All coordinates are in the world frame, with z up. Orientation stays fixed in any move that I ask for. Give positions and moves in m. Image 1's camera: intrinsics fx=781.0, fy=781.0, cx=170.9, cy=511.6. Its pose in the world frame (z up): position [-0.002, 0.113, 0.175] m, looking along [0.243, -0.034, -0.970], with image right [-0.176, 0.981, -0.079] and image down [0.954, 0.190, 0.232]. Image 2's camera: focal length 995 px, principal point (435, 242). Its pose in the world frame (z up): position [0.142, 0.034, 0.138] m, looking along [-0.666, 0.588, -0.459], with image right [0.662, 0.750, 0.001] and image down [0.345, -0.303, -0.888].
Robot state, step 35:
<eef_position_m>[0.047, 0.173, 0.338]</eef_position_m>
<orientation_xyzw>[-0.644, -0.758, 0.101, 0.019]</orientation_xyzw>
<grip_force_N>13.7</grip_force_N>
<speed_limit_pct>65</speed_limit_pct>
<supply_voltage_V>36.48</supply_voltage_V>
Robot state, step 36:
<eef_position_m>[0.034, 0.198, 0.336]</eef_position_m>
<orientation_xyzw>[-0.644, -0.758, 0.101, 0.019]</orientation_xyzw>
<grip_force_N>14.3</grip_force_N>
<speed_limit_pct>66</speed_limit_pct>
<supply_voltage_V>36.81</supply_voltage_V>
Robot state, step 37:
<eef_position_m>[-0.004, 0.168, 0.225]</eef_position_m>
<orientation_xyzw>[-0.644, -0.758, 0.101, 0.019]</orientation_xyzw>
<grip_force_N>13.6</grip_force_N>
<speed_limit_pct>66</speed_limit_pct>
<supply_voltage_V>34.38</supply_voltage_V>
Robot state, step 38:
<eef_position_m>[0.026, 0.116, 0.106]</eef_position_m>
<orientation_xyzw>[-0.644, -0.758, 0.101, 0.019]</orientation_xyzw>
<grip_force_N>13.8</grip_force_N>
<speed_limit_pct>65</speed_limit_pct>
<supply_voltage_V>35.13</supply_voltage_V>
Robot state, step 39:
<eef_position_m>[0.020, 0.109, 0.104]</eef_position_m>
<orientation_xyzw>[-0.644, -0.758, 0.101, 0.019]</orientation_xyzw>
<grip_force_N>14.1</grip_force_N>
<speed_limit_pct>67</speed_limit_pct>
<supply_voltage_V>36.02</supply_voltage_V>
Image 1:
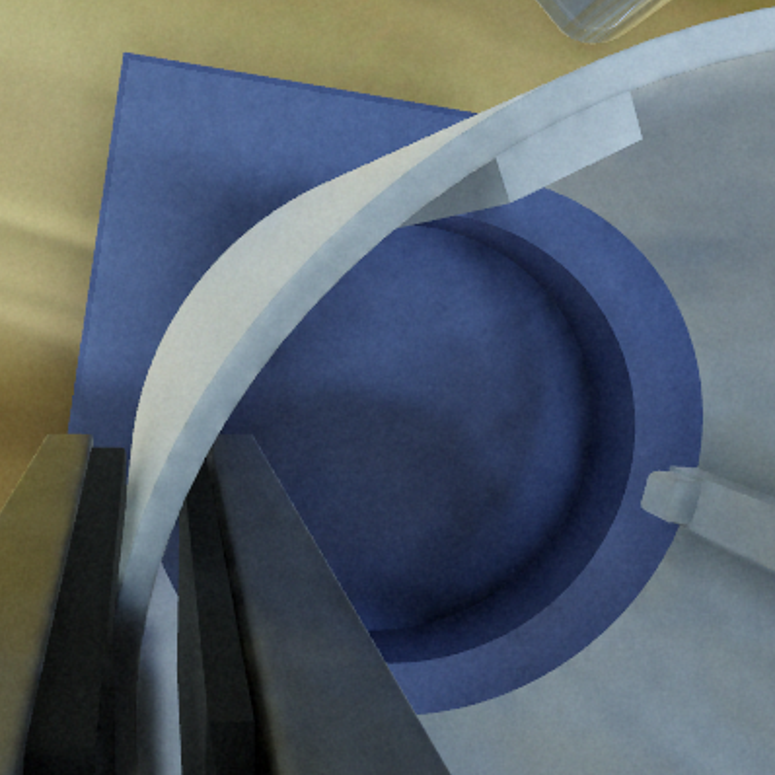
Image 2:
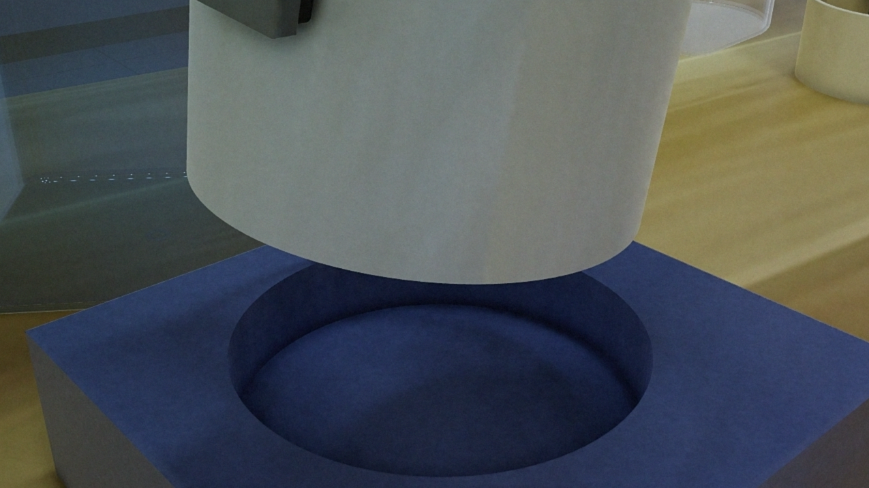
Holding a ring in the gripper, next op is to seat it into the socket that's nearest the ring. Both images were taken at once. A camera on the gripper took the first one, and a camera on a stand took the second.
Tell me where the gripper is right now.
[0.020, 0.109, 0.104]
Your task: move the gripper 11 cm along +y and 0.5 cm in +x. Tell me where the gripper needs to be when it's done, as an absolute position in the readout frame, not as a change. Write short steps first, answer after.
Now at [0.020, 0.109, 0.104]
Move by [0.005, 0.110, 0.000]
x: 0.020 + 0.005 = 0.025
y: 0.109 + 0.110 = 0.219
z: 0.104 + 0.000 = 0.104
Final answer: [0.025, 0.219, 0.104]
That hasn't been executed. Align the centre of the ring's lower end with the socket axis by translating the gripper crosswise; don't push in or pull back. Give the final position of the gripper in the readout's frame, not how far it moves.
[0.022, 0.113, 0.104]
